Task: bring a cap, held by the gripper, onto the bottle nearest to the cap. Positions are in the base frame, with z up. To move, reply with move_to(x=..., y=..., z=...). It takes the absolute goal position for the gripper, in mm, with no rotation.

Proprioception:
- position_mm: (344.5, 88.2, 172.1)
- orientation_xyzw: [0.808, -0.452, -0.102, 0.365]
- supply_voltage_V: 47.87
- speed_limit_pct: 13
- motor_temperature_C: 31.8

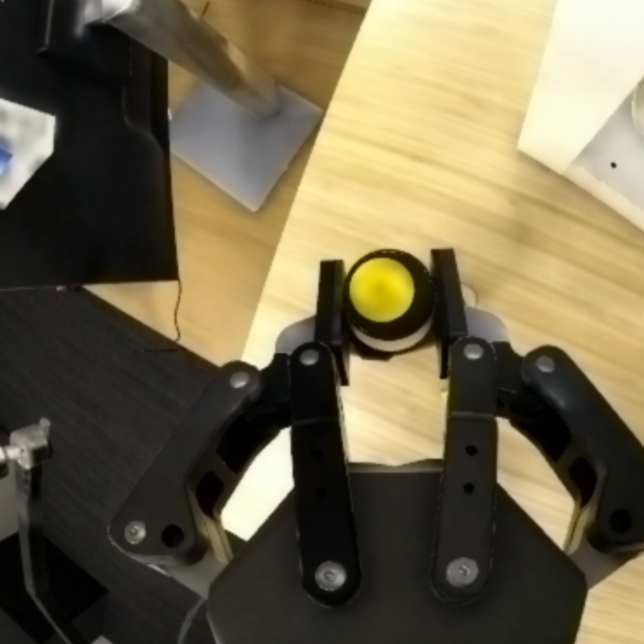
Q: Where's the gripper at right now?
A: (344.5, 88.2, 172.1)
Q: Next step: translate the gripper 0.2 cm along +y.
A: move_to(x=344.5, y=90.2, z=172.1)
